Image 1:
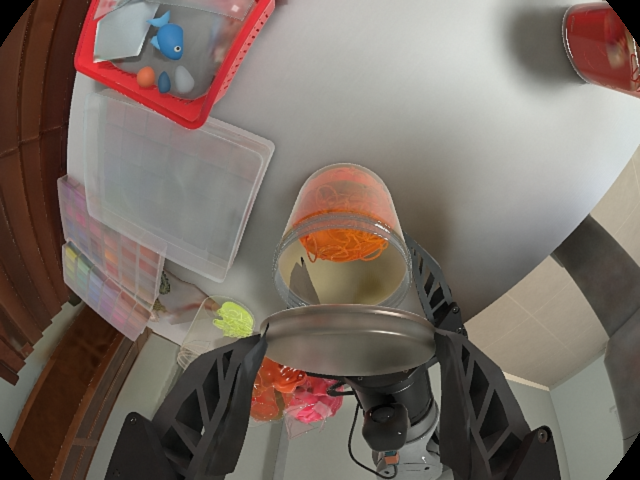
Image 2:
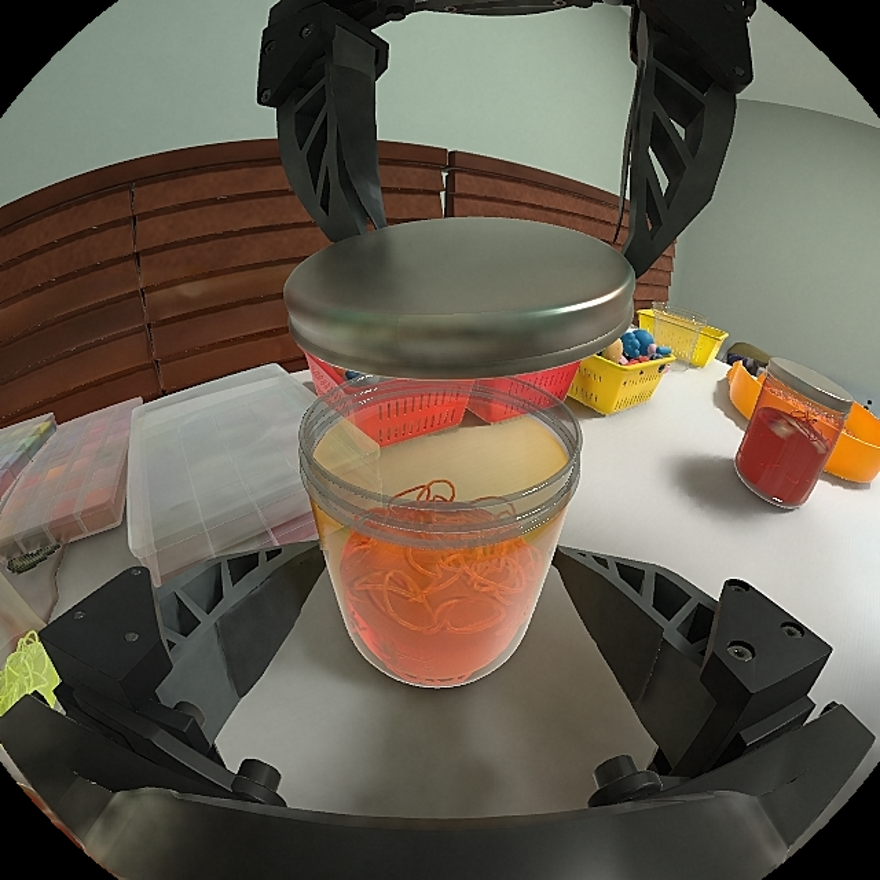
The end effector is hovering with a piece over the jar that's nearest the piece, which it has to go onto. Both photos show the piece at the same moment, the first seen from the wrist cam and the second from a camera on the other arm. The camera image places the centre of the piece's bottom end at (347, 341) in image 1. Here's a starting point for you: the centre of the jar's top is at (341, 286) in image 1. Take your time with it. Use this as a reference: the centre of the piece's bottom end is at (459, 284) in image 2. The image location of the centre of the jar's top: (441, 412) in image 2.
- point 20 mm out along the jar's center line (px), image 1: (340, 313)
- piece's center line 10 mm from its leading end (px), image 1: (346, 361)
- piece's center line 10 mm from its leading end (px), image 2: (457, 246)
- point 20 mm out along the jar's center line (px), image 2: (443, 344)
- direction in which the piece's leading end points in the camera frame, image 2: [0.07, 0.71, 0.70]
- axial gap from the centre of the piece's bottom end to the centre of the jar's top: 36.4 mm
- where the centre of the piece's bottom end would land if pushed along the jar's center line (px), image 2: (454, 416)
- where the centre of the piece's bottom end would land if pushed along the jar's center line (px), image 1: (348, 287)
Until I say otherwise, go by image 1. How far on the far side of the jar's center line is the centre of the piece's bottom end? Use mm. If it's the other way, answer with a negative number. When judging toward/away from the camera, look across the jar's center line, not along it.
0.8
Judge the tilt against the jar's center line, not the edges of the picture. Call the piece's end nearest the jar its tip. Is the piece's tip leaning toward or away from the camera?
It's leaning toward the camera.
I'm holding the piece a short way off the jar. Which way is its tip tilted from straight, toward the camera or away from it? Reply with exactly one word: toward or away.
toward
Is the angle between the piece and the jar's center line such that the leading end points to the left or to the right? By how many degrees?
0°
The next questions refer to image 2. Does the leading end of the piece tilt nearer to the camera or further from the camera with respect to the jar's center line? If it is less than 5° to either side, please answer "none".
further
